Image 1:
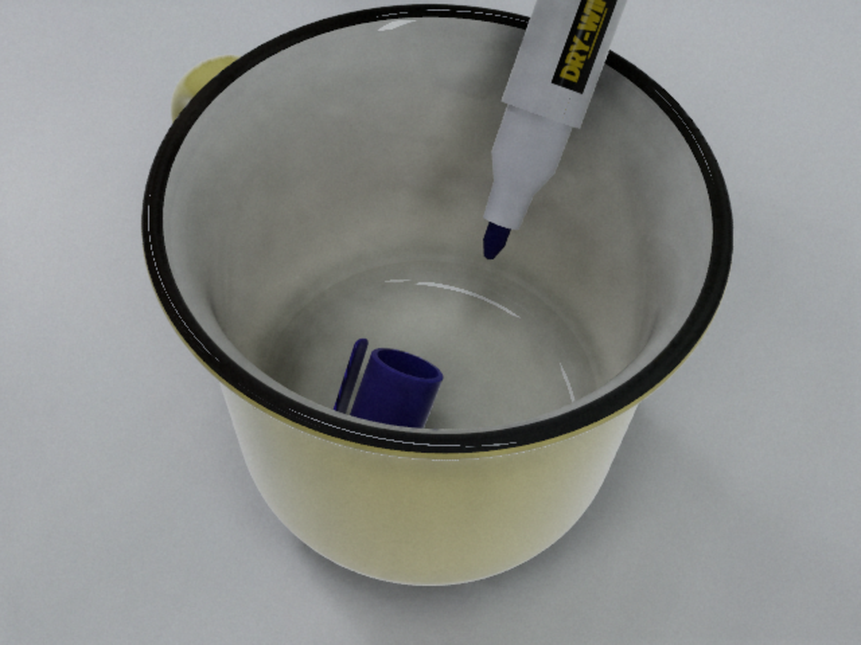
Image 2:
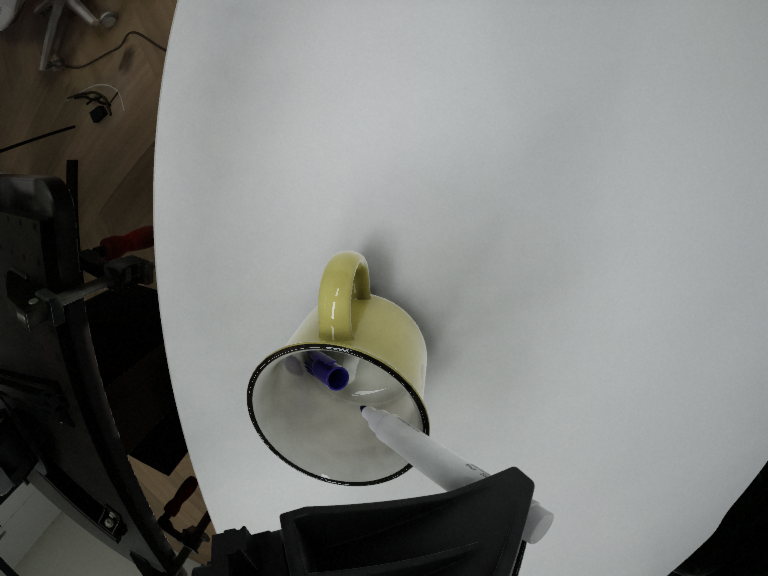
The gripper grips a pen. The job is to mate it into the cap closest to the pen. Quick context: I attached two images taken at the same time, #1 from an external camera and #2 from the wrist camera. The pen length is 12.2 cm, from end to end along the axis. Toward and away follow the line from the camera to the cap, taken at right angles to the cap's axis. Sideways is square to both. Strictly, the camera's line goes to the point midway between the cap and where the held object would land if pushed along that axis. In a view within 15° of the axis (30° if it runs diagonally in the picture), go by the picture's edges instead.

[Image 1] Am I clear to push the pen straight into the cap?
Not yet. Shift the pen 7.5 mm left and 4.0 mm away from the camera. Then guide it straight in.
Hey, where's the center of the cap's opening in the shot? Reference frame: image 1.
x=407, y=363
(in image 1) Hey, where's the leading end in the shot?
x=487, y=259
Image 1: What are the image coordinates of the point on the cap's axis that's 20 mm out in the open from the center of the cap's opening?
x=441, y=273
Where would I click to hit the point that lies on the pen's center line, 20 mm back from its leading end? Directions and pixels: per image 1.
x=524, y=159
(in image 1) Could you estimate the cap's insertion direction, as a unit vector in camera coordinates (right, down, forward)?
[-0.34, 0.91, 0.25]
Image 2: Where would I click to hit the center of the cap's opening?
x=338, y=379
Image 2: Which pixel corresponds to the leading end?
x=361, y=406
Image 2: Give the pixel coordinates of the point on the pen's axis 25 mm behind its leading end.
x=384, y=424
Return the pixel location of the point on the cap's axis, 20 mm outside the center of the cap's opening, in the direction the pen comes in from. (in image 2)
x=353, y=389
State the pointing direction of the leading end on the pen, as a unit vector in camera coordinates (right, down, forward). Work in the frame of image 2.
[-0.53, -0.09, 0.85]
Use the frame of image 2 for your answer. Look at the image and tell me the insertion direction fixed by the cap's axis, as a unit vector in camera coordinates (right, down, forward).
[-0.55, -0.09, 0.83]
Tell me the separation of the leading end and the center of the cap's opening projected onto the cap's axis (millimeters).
26.5
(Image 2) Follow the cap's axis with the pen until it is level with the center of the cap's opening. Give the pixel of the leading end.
x=339, y=391
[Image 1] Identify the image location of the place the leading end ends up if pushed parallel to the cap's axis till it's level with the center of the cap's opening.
x=440, y=382
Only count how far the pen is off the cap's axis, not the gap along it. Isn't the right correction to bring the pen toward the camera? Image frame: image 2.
Yes
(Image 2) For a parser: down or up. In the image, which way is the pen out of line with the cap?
down
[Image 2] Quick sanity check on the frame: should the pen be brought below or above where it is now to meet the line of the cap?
Above
